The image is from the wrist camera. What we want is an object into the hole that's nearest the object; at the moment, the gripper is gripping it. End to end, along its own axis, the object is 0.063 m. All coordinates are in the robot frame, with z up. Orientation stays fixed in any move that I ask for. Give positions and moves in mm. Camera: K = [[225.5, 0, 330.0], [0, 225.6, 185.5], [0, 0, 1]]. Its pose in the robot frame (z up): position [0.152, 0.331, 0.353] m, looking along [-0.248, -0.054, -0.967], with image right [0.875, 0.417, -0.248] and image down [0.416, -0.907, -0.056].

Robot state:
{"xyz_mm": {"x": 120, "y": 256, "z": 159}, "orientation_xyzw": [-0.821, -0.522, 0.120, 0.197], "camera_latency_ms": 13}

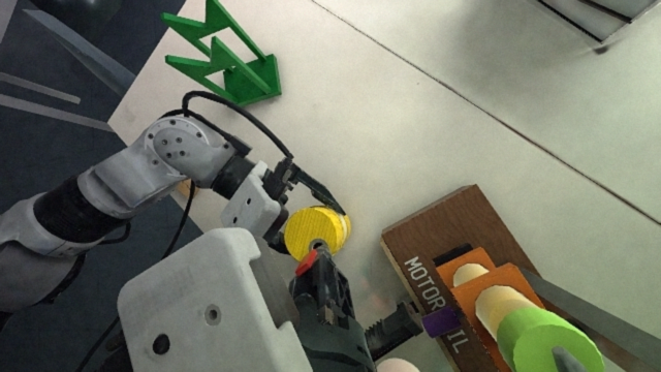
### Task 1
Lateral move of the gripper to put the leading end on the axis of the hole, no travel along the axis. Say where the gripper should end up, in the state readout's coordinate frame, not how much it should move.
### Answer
{"x": 114, "y": 251, "z": 159}

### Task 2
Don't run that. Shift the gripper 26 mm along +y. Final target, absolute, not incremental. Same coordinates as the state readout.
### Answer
{"x": 120, "y": 282, "z": 159}
